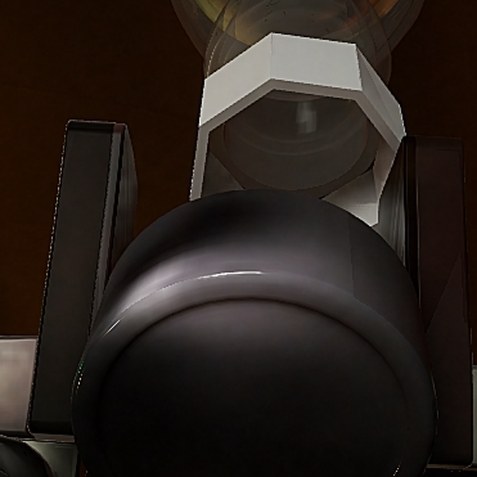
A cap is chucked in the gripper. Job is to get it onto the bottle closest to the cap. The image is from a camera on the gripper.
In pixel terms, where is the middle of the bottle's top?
[296, 178]
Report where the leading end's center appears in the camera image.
[258, 328]
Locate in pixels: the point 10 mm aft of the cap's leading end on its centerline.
[254, 385]
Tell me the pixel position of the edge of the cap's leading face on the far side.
[259, 449]
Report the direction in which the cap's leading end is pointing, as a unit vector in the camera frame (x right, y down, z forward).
[0.07, -0.53, 0.84]
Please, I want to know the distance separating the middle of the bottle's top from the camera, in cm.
13.1 cm
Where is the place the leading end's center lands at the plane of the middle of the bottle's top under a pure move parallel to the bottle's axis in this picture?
[262, 176]
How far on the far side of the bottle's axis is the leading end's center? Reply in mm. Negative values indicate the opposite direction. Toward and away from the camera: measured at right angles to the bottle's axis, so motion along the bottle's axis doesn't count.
-0.3
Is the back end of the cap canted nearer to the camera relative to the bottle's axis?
Yes
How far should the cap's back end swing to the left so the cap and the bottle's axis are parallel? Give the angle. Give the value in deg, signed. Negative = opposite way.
-1
